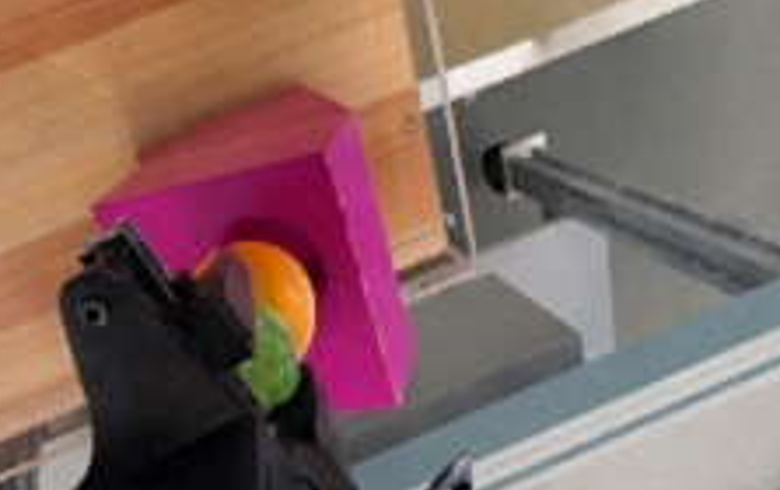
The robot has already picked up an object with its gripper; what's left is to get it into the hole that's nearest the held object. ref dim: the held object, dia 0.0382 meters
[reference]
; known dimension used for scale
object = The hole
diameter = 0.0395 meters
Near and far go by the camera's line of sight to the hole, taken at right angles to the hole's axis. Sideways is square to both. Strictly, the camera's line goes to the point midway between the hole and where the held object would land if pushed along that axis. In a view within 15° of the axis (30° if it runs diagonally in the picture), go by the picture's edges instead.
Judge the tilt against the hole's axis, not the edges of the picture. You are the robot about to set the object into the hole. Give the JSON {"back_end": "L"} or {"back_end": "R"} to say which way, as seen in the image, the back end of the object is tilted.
{"back_end": "R"}
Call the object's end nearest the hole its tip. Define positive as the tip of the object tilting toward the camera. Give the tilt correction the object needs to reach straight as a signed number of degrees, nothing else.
11.6
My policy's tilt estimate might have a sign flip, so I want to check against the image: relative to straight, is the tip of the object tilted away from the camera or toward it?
The tip is tilted away from the camera.
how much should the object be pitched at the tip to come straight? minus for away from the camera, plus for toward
+11.6°
